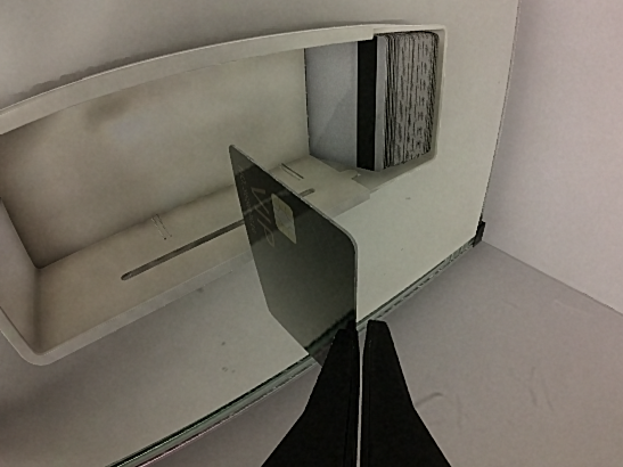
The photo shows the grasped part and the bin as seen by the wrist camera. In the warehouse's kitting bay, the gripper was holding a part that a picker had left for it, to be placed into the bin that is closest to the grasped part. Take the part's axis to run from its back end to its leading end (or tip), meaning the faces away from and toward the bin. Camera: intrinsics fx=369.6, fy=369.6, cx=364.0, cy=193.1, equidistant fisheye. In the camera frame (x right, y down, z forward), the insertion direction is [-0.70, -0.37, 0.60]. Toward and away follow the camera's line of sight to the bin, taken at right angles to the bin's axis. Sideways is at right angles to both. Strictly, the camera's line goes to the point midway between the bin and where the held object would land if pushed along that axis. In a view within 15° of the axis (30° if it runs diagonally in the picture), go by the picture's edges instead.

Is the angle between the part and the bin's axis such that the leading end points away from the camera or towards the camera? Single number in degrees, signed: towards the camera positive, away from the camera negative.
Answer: 5
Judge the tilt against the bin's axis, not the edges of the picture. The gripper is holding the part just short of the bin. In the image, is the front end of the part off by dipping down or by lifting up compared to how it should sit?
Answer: up
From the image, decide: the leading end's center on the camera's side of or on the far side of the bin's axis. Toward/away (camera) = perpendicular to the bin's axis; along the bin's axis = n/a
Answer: Camera's side
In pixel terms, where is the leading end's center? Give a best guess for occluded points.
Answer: (251, 245)
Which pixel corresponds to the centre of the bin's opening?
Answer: (269, 153)
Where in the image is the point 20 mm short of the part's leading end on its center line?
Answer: (283, 277)
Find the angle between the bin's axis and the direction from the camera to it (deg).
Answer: 37
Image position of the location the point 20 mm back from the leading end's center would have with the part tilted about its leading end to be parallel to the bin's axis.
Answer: (282, 274)
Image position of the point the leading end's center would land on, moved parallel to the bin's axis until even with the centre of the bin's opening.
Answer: (213, 208)
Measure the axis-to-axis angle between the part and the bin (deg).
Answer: 5
